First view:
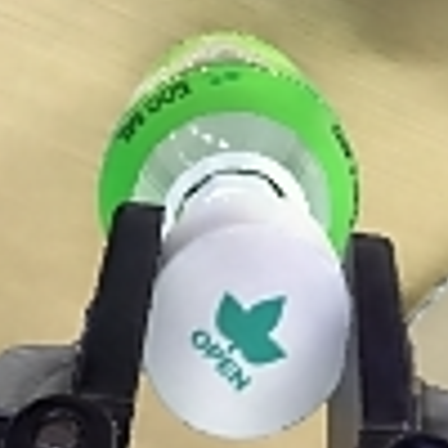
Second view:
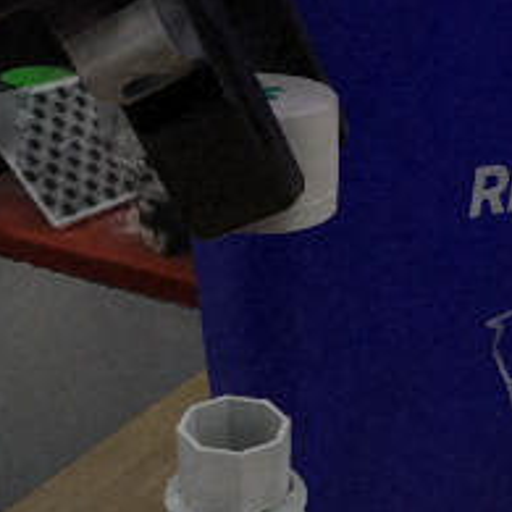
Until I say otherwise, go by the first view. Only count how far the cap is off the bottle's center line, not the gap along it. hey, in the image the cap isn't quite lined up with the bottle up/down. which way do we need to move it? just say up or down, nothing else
down
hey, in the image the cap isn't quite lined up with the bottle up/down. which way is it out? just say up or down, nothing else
up
